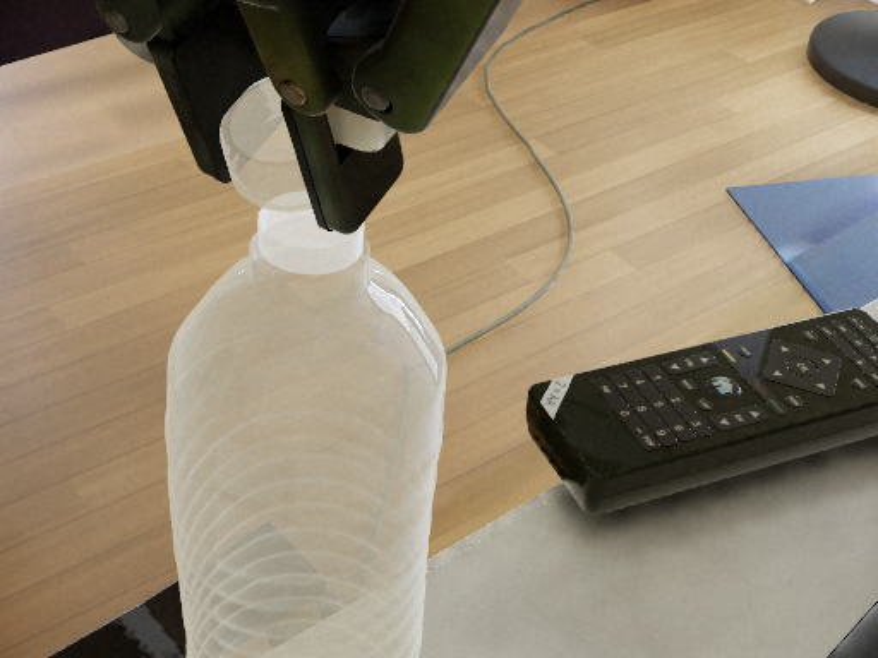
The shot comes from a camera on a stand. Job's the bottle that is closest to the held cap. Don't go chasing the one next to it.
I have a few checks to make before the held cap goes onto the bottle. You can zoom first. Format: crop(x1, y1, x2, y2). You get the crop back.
crop(180, 80, 430, 330)
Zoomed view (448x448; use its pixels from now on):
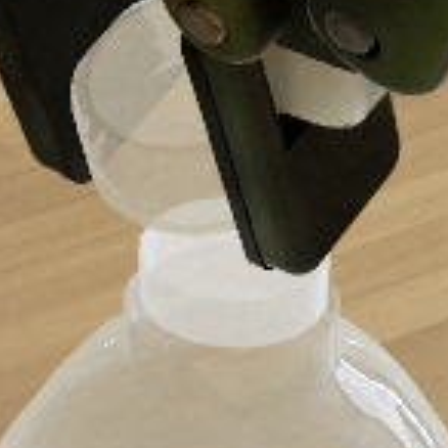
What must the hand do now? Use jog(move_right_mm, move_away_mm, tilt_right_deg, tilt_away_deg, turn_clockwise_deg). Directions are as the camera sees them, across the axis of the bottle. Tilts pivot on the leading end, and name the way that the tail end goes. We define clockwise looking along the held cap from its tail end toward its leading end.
jog(2.8, -2.3, 12, 18, 0)
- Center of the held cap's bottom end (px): (211, 138)
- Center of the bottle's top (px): (234, 246)
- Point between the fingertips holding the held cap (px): (216, 164)
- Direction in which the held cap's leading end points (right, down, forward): [0.12, 0.55, 0.83]
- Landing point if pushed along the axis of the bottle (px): (210, 235)
